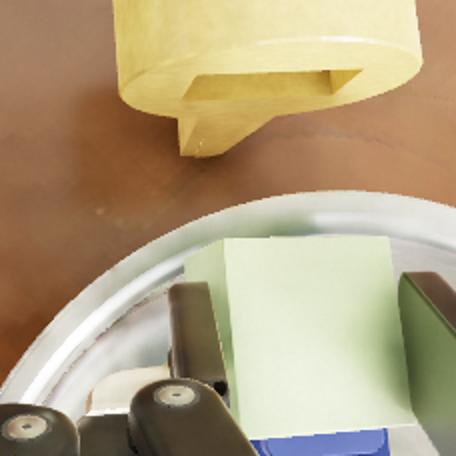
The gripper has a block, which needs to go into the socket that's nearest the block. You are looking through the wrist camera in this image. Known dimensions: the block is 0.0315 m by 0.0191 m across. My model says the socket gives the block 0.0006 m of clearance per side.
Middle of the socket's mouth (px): [268, 85]
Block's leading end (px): [284, 246]
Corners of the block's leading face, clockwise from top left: [182, 257], [222, 237], [389, 235], [336, 254]
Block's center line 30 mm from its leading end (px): [303, 422]
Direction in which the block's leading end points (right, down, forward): [-0.07, -0.96, 0.29]
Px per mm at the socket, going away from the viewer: 1.2
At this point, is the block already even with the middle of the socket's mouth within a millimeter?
No
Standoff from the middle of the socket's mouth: 32.8 mm
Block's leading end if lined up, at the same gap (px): [285, 251]
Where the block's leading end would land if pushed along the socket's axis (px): [266, 69]
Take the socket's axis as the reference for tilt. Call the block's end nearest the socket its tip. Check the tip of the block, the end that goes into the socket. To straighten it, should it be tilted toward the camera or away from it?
Toward the camera
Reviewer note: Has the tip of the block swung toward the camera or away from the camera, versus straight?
The tip has swung 4° away from the camera.
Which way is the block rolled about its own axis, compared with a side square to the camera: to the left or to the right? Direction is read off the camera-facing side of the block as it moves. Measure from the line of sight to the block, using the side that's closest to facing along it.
Right
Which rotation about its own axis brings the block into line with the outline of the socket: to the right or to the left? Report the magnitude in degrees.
Left, 11 degrees
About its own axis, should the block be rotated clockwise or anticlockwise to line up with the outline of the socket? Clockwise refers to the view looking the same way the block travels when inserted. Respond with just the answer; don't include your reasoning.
Anticlockwise
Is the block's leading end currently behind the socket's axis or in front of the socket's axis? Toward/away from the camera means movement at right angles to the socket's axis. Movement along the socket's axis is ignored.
In front
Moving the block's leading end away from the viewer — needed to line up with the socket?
Yes
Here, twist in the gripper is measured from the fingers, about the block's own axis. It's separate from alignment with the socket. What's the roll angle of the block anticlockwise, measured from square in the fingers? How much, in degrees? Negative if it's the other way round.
-16
